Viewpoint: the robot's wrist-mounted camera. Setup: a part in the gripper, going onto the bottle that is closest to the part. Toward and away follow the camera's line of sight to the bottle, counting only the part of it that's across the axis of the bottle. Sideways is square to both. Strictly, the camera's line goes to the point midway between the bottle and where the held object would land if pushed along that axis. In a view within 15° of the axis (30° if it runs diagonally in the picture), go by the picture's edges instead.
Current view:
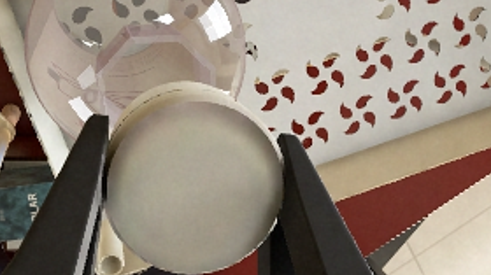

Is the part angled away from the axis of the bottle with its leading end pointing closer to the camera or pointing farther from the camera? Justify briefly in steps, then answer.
If it were straight, the part would be seen about 23° from end-on
It's seen about 12° from end-on
Its tail end leans 23 - 12 = 11° closer to the camera, so its leading end points farther from the camera
So: farther
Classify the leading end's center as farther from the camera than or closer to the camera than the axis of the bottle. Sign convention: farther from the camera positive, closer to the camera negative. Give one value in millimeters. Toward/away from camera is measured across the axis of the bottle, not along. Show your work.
Leading end at [184, 157], bottle at [159, 95]
Gap along the axis ≈ 6.7 mm
Pushed straight on, it lands at [179, 147]
Its miss has a component of 55.5 px farther from the camera
Scale that way ≈ 4.37 px/mm
Offset = 55.5 / 4.37 = 12.7 mm
So: +12.7
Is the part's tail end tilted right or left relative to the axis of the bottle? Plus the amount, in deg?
left, 1°
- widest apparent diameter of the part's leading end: 152 px
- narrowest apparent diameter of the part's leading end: 148 px
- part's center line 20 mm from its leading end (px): [193, 180]
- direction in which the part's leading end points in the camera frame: [-0.13, -0.18, 0.98]
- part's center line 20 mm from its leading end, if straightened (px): [204, 196]
